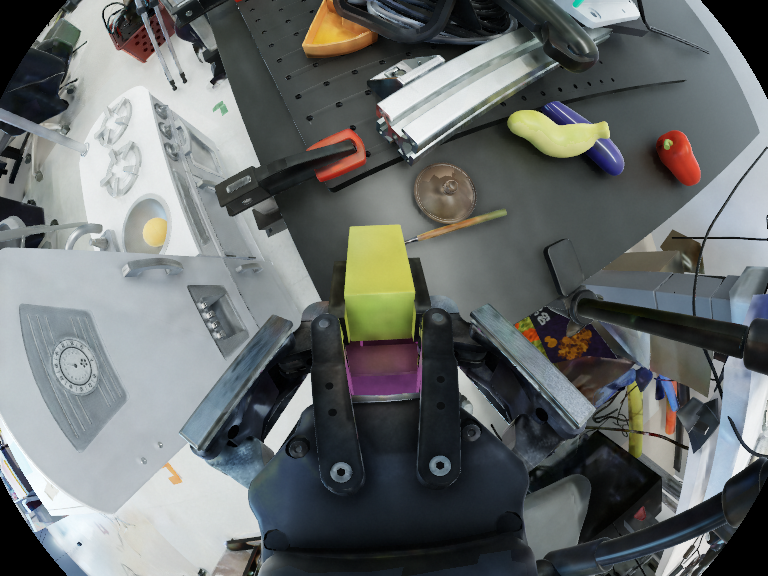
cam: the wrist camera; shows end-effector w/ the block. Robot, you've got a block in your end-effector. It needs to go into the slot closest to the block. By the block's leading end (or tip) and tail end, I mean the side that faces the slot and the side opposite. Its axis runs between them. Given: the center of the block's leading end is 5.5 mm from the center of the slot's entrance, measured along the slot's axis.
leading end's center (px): (378, 298)
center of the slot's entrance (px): (387, 305)
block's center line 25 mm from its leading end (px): (377, 261)
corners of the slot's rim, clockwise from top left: (361, 277), (408, 275), (421, 343), (360, 346)
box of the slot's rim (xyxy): [360, 275, 421, 346]
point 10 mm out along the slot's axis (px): (387, 291)
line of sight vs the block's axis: 48°
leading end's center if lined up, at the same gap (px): (387, 297)
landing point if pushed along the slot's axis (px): (378, 306)
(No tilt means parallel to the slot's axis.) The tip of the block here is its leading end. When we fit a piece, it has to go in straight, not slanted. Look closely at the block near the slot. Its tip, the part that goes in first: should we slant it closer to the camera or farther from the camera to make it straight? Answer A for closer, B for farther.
A
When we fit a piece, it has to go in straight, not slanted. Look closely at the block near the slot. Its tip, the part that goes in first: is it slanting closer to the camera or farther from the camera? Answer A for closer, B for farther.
B
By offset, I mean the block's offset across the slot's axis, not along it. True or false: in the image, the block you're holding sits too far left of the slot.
True
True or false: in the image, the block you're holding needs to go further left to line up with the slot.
False
